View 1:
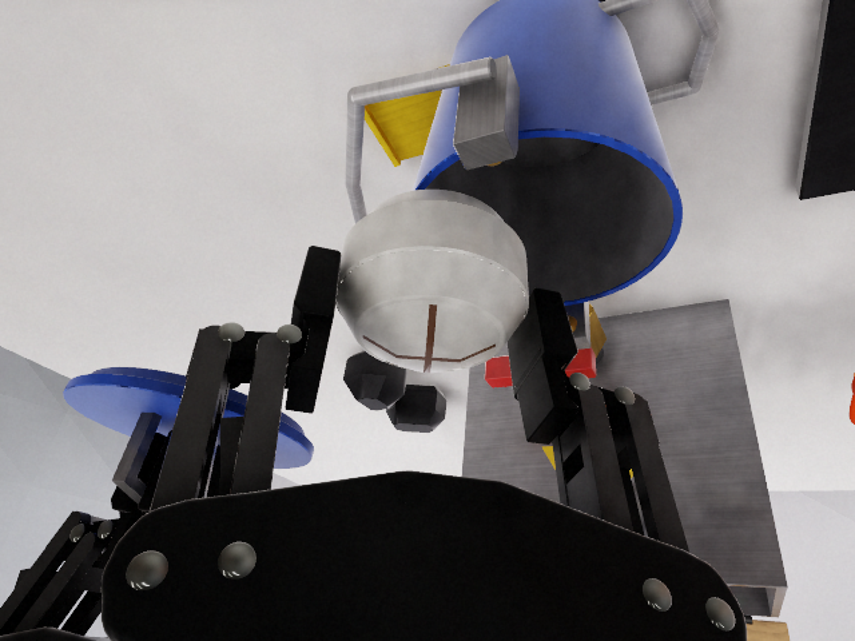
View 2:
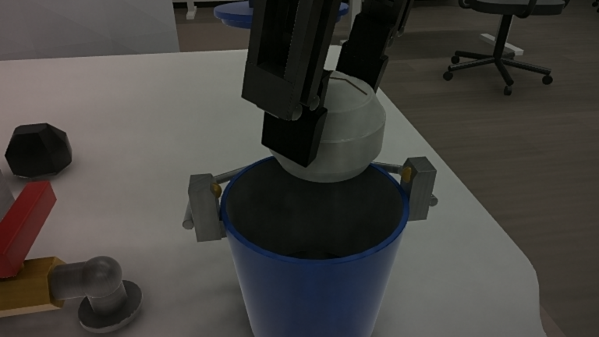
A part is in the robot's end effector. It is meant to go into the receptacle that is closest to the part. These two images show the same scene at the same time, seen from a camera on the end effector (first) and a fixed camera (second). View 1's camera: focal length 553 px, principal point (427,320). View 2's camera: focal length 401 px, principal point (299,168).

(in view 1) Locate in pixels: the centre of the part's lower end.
(434,239)
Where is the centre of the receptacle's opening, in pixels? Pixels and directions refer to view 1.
(537,236)
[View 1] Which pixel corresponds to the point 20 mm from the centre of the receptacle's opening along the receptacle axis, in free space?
(537,304)
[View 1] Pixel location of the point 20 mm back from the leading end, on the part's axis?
(431,305)
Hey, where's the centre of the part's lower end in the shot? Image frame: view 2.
(323,156)
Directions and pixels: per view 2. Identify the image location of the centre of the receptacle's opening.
(314,196)
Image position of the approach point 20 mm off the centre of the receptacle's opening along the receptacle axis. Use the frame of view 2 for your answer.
(315,146)
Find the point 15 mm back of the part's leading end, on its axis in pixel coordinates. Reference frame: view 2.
(324,124)
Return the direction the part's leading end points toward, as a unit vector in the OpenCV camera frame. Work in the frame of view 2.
[0.00, 0.81, 0.58]
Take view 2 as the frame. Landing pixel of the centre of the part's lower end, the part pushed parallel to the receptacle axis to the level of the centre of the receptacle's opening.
(323,159)
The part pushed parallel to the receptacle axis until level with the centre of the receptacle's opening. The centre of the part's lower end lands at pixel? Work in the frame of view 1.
(435,235)
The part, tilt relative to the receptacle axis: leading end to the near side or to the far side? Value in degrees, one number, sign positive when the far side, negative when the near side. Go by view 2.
3
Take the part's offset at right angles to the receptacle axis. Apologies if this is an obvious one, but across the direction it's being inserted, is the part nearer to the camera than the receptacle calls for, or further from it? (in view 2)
further
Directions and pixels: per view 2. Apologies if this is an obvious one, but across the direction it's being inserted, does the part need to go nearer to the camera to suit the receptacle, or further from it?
nearer
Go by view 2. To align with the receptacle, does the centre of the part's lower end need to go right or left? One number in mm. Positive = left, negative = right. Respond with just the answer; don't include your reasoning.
3.2
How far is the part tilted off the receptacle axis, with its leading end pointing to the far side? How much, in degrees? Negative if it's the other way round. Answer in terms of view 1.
1
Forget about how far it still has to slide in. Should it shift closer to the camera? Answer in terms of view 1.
Yes
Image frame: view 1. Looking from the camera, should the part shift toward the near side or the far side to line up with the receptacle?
Near side
